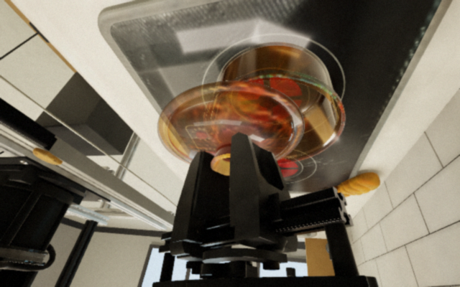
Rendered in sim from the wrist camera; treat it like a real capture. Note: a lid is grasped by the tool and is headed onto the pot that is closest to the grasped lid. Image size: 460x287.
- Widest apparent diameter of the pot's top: 136 px
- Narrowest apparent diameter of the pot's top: 85 px
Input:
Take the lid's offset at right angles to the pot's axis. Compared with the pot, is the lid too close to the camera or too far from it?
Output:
Too close
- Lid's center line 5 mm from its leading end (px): (231, 143)
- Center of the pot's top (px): (269, 129)
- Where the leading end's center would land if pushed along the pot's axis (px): (233, 117)
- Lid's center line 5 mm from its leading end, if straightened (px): (229, 143)
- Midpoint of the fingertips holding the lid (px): (231, 151)
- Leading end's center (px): (230, 136)
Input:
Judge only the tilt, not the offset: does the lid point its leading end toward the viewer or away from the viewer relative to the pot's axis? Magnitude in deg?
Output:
Toward, 1°
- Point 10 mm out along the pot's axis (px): (269, 141)
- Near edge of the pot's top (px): (280, 75)
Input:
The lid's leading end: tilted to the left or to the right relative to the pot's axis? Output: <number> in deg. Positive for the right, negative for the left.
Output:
-7
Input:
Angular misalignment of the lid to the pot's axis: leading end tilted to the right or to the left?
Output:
Left
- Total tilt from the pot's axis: 7°
